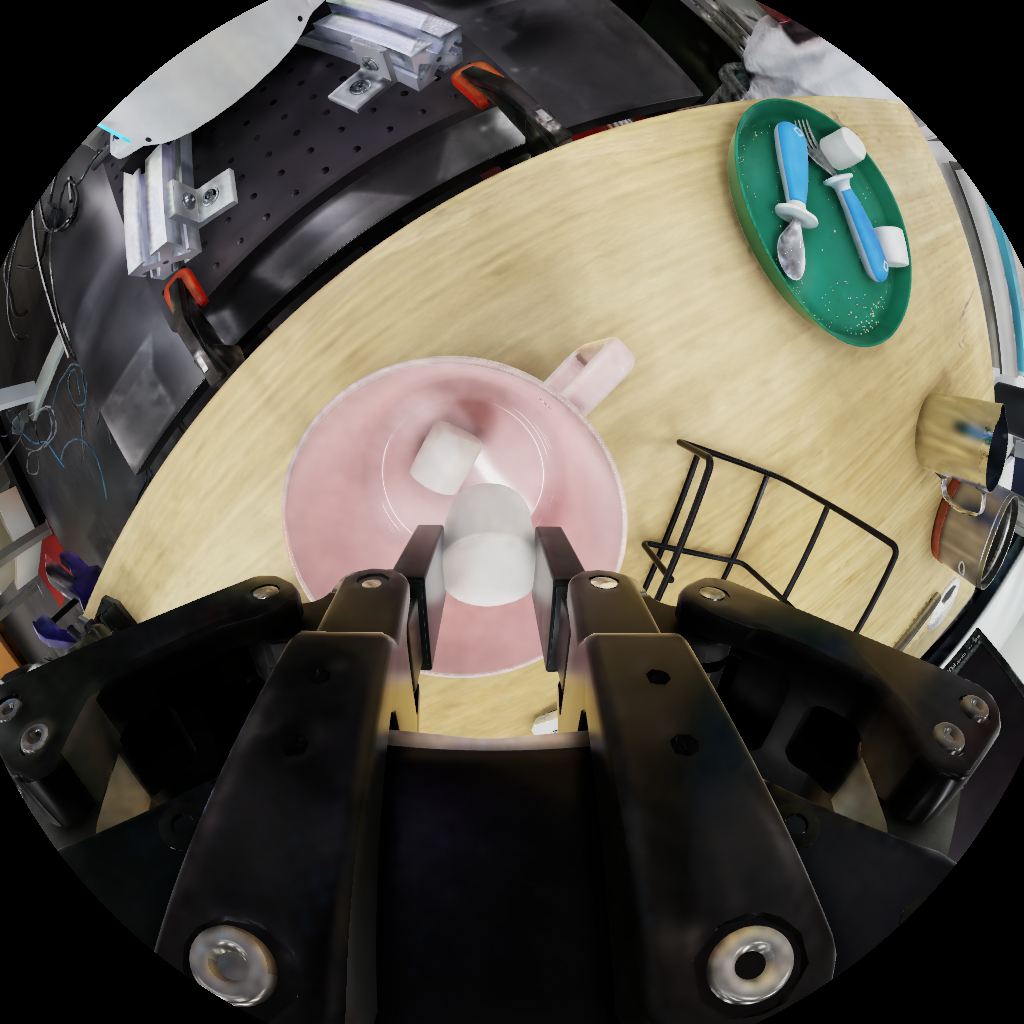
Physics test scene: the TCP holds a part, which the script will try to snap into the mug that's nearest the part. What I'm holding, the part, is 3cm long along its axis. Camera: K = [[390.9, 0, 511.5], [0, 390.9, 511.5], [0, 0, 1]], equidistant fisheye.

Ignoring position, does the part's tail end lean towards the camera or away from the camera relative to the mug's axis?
Away

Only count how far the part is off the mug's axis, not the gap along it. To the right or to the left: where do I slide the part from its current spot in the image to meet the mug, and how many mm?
To the left, 11.9 mm

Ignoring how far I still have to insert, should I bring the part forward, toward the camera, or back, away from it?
I should bring it back.

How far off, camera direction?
13.1 mm too close to the camera.

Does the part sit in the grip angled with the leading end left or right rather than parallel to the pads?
Left

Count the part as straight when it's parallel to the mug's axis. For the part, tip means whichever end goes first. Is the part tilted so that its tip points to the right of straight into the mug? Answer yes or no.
no

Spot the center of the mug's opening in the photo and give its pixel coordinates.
(448, 543)

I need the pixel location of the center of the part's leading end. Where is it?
(487, 516)

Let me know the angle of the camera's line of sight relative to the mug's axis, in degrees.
27

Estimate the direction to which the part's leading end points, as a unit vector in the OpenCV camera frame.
[-0.06, -0.53, 0.85]

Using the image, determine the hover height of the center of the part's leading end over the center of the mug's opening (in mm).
2.9

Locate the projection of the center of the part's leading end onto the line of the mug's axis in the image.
(448, 546)

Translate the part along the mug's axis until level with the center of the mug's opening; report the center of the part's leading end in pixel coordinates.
(487, 513)

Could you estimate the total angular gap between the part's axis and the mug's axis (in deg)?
10
